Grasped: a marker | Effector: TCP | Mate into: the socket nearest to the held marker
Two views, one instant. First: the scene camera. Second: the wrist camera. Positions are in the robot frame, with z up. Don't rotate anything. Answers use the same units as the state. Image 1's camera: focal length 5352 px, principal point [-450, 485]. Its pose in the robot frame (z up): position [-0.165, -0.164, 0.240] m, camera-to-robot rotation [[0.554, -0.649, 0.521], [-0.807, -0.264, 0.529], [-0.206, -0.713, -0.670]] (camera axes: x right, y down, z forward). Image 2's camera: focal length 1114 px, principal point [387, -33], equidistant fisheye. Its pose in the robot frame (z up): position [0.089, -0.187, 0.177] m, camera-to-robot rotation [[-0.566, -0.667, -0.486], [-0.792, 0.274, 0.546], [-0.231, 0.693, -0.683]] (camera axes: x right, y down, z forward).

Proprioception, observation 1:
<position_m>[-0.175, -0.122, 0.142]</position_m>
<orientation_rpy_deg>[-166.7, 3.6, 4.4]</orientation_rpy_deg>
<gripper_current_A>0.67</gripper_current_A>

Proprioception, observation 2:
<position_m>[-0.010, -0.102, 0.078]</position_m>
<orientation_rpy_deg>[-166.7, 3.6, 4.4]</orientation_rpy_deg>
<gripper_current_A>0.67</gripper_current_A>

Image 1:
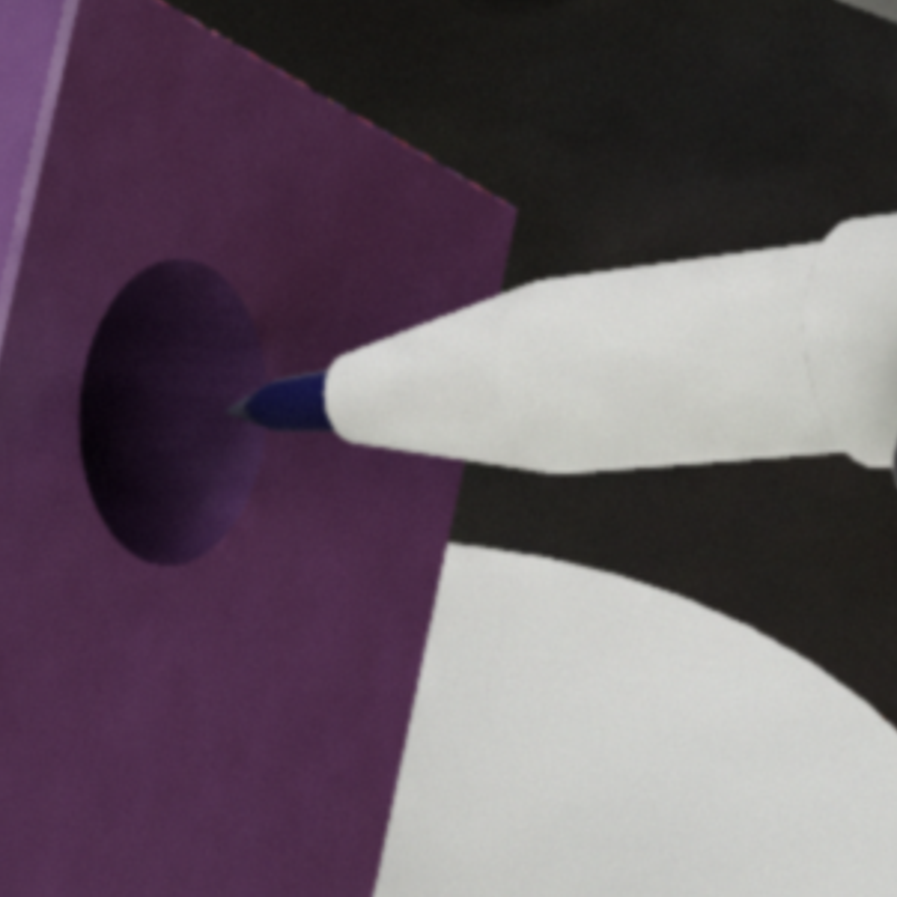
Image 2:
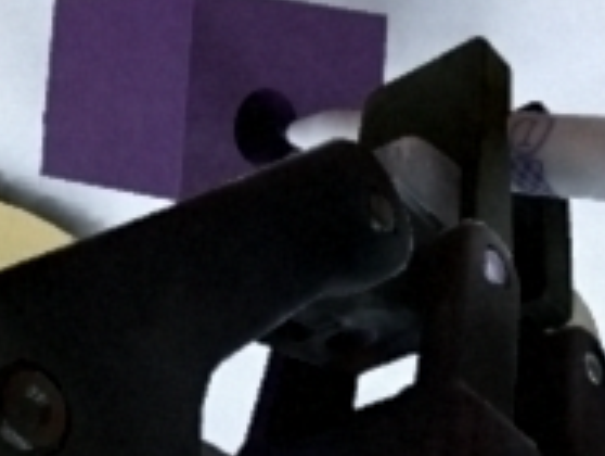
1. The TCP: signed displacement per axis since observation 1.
[0.165, 0.020, -0.064]
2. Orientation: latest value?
[-166.7, 3.6, 4.4]
